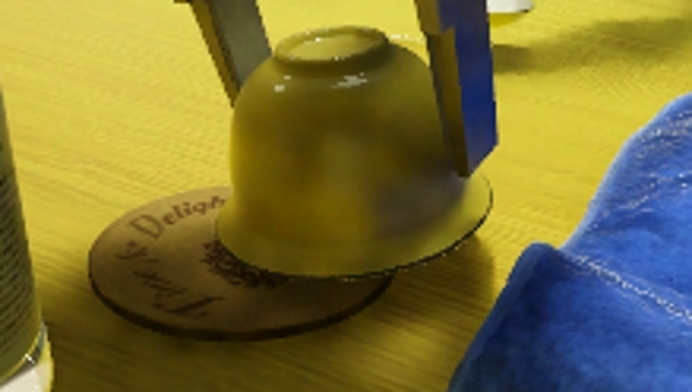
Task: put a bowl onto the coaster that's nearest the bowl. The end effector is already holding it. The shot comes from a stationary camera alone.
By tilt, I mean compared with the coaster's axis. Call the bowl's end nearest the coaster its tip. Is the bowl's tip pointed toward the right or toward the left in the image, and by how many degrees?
Toward the right, 9°

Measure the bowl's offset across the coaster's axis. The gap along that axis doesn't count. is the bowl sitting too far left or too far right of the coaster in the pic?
too far right

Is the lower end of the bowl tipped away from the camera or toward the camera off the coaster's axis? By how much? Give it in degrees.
2° away

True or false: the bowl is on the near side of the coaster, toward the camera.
False

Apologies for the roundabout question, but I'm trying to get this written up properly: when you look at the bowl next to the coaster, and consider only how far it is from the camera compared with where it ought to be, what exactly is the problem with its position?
It's too far from the camera

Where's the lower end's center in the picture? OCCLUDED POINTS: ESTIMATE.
(355, 206)

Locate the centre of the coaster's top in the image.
(249, 245)

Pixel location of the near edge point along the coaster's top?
(239, 330)

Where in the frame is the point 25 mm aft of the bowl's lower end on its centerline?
(345, 137)

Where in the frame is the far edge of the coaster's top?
(256, 182)

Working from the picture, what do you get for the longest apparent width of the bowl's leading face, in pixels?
278

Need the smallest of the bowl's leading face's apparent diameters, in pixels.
131

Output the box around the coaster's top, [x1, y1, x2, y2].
[86, 183, 397, 329]

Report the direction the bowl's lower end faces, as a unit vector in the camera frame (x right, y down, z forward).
[0.06, 0.86, 0.51]

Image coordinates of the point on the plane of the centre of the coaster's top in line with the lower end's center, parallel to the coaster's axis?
(355, 232)

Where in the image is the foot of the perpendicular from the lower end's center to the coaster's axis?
(248, 217)

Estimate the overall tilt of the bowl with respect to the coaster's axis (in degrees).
9
